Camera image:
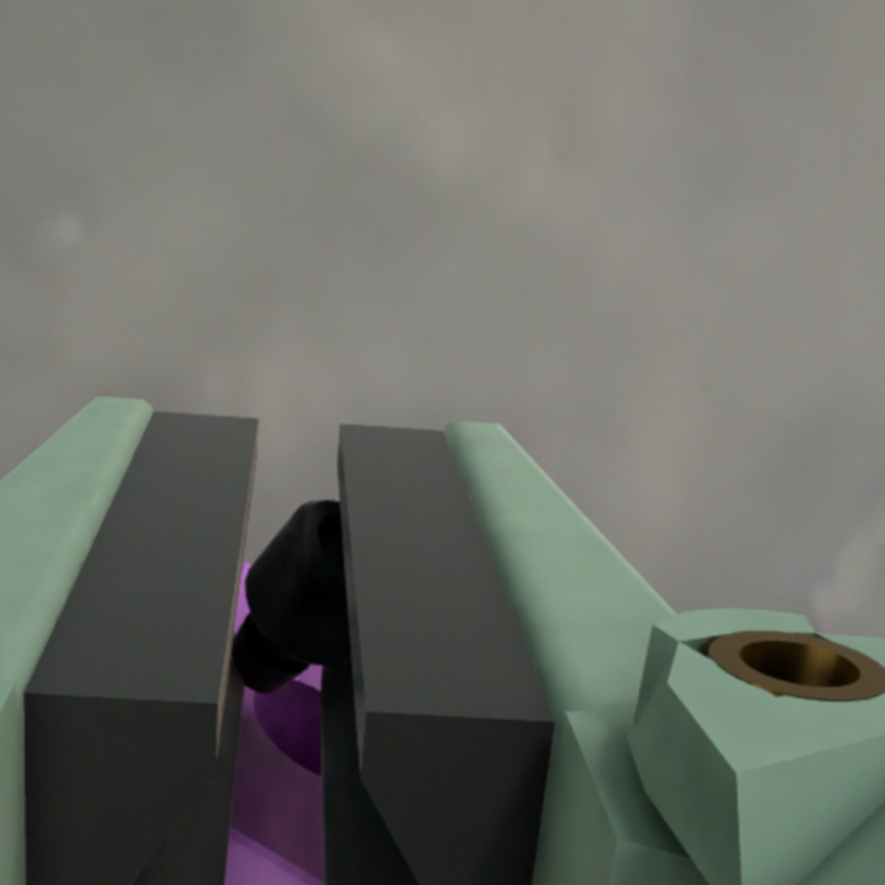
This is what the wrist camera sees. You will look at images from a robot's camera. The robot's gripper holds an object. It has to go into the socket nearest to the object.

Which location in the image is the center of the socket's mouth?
x=311, y=727
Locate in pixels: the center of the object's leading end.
x=253, y=669
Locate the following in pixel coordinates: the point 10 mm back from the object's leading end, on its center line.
x=324, y=587
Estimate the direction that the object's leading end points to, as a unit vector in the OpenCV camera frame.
[-0.55, 0.59, 0.59]
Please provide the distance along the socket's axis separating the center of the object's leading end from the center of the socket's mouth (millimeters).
3.3 mm
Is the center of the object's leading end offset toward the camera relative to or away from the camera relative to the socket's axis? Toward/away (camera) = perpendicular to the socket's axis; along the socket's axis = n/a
Toward
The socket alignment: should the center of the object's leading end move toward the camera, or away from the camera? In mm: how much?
Away, 3.9 mm
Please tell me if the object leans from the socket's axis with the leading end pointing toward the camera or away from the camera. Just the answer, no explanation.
Away
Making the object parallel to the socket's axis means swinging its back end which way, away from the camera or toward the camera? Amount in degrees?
Away, 9°
